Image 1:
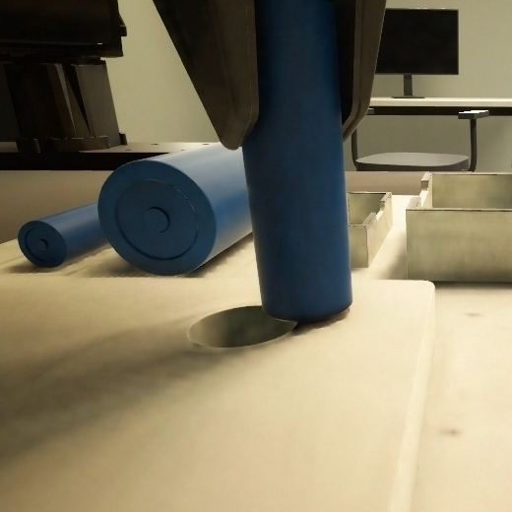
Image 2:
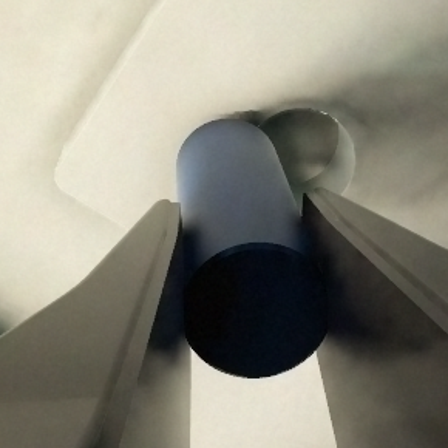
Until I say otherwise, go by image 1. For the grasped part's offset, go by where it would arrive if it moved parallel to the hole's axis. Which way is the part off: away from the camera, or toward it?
away
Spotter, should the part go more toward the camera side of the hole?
Yes
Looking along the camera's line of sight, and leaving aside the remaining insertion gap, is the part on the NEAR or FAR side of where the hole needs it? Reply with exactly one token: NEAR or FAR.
FAR
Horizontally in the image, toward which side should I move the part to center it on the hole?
The left.
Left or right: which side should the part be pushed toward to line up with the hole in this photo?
left
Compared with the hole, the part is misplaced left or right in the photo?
Right
